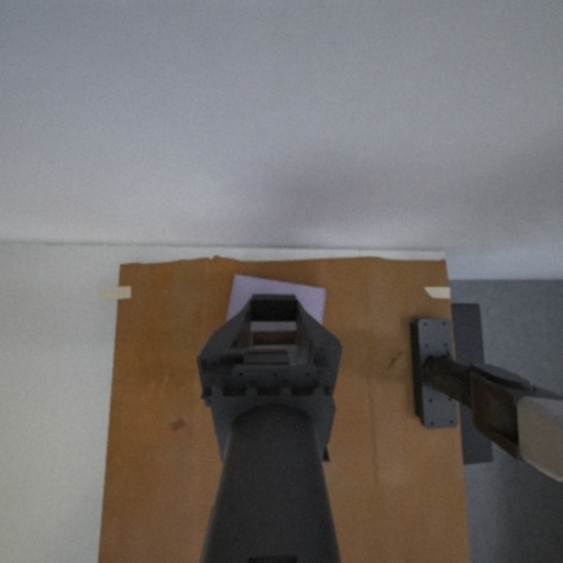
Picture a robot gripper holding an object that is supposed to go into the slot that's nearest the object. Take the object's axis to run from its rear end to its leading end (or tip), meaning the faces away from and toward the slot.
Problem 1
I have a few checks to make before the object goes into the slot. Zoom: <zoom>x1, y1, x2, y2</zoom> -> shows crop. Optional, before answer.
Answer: <zoom>200, 260, 310, 370</zoom>
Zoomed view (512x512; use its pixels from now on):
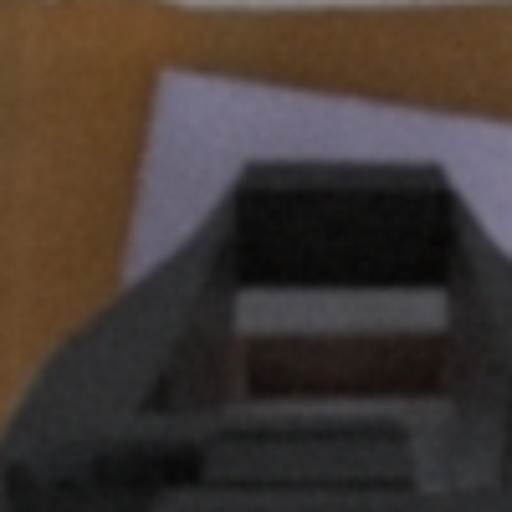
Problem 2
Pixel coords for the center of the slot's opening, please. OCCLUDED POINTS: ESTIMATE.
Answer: (347, 363)
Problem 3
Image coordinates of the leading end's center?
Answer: (342, 271)
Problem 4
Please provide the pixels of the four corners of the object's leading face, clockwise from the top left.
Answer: (244, 251), (439, 252), (450, 293), (234, 292)
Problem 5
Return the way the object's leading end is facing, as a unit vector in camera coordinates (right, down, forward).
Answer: [-0.03, 0.95, 0.30]
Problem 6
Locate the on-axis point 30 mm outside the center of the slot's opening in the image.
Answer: (351, 258)
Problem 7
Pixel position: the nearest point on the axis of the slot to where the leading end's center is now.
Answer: (350, 284)
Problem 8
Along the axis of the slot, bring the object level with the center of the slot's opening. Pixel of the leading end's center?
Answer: (340, 349)
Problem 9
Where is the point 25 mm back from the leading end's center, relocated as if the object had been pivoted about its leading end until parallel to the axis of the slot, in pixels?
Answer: (345, 179)
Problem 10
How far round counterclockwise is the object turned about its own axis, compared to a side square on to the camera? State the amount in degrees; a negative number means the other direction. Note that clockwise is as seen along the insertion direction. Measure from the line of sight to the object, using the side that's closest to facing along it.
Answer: 1
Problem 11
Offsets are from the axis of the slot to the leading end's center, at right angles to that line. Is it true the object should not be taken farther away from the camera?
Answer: Yes
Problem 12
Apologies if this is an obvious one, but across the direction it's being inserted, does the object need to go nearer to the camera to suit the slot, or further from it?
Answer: nearer
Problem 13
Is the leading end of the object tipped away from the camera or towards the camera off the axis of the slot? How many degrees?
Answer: towards, 2°
